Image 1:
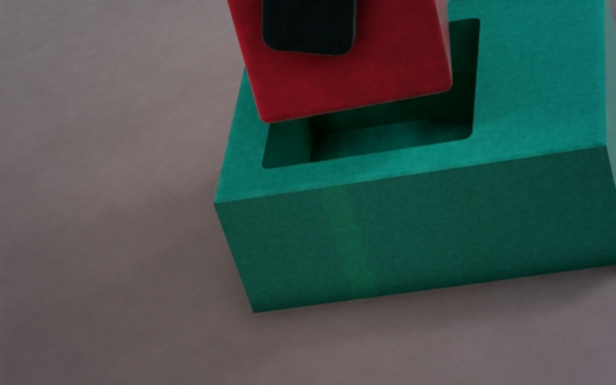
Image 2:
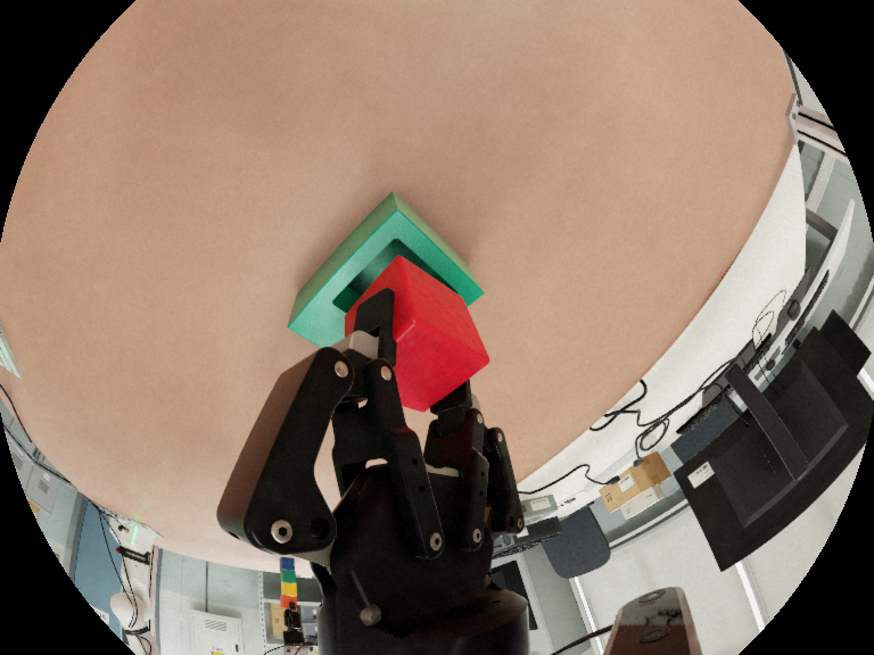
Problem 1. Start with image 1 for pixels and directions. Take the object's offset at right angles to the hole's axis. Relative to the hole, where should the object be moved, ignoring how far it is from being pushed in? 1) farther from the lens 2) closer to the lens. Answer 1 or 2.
2
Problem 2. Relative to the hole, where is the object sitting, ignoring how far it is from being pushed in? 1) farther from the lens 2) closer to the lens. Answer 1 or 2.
1
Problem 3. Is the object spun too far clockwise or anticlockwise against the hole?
anticlockwise
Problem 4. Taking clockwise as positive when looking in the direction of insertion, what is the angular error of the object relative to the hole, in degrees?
-6°
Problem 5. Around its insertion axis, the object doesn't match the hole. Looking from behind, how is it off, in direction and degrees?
Counter-clockwise by 6°
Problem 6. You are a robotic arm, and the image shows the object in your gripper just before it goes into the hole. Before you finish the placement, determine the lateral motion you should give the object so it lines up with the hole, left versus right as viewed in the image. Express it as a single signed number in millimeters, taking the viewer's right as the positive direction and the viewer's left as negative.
+1.8 mm
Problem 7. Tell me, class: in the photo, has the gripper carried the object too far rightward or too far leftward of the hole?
It has carried it too far leftward.
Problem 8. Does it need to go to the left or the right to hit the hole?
right
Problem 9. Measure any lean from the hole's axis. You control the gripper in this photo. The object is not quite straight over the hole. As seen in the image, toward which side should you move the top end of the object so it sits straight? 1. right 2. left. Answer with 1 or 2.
2
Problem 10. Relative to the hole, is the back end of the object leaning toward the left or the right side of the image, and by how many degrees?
Toward the right side, 3 degrees
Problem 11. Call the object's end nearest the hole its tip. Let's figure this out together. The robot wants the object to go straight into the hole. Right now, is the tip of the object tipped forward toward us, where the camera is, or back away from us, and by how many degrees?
Forward toward us, 3 degrees.
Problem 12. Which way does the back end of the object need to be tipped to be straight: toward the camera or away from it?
The back end needs to be tipped toward the camera.
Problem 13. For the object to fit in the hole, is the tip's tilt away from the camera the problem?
No
